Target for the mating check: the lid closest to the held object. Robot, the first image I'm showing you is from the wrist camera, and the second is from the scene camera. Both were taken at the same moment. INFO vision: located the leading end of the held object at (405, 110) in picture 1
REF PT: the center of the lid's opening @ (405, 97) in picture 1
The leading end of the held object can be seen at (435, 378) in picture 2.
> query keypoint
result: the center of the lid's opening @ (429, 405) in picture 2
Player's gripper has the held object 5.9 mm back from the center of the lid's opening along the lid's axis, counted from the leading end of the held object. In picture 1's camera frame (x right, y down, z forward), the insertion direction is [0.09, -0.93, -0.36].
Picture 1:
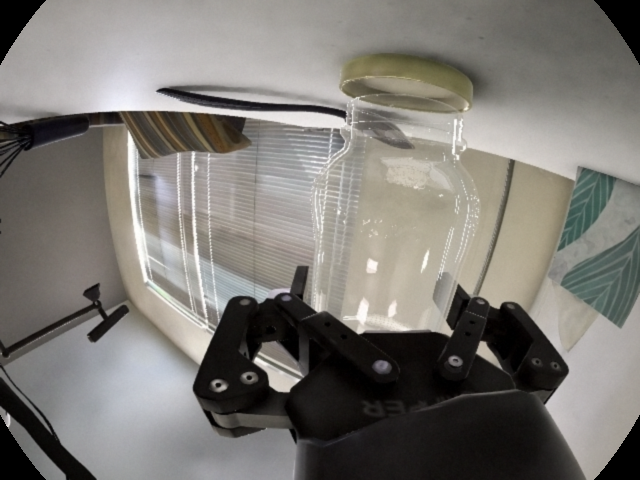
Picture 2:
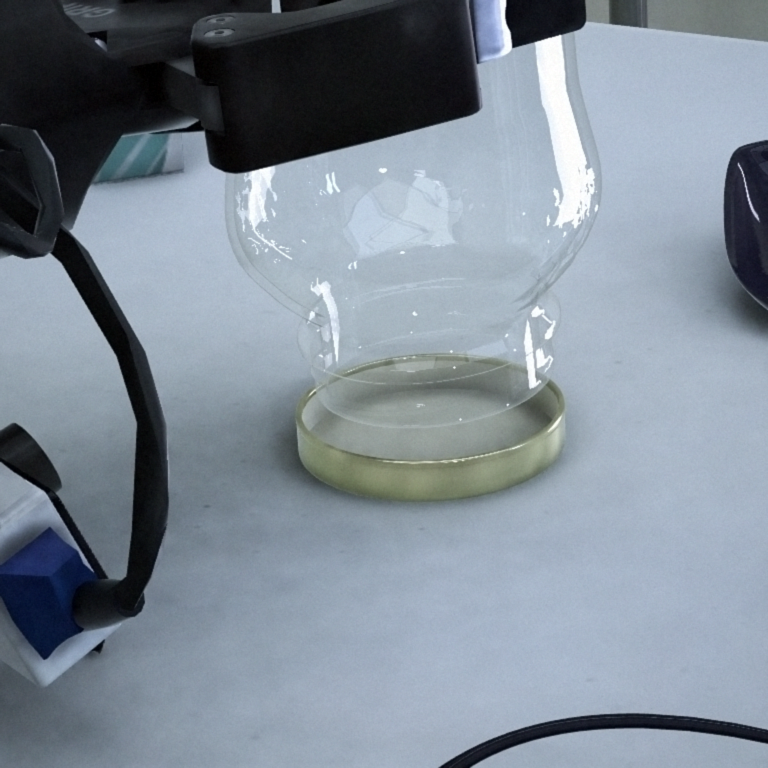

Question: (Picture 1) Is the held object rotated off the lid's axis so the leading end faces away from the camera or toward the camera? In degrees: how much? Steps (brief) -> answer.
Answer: If it were straight, the held object would be seen about 79° from end-on
It's seen about 76° from end-on
Its back end leans 79 - 76 = 3° toward the camera, so its leading end points away from the camera
Answer: away, 3°

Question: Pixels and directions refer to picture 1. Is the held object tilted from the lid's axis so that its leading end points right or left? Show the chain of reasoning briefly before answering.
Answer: Leading end at (405, 110)
50 mm back along its center line: (396, 206)
If it were straight, that would be at (392, 204)
The difference has a component of 4.0 px right
At about 1.9 px/mm, that's 4.0 / 1.9 = 2.1 mm
Its back end leans asin(2.1 / 50) = 2° that way, so its leading end points left
Answer: left

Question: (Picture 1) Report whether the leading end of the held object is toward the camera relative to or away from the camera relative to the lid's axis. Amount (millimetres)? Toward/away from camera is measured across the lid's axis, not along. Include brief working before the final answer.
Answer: Picture 1: leading end at (405, 110), lid at (405, 97)
Picture 2: leading end at (435, 378), lid at (429, 405)
Let g be the gap along the axis, d the offset away from picture 1's camera, and s the offset to the right in picture 1
s ≈ 0.6 mm
In picture 1 it looks 6.4 mm out along the axis: 0.97 g + 0.23 d = 6.4
In picture 2 it looks 1.6 mm across the axis (right is positive): 0.66 d - 0.75 s = 1.6
Solving: g = 5.9 mm, d = 3.1 mm
Answer: away, 3.1 mm

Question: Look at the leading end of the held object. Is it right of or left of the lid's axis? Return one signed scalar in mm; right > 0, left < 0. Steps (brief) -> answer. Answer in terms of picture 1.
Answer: Leading end at (405, 110), lid at (405, 97)
Gap along the axis ≈ 5.9 mm
Pushed straight in, it lands at (406, 99)
Its miss has a component of 1.1 px right
Scale that way ≈ 2.0 px/mm
Offset = 1.1 / 2.0 = 0.6 mm
Answer: 0.6
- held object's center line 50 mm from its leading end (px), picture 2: (412, 186)
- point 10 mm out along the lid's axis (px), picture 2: (428, 367)
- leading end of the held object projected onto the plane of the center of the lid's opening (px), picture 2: (436, 400)

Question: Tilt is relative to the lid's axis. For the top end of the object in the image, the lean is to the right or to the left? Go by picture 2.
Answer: left
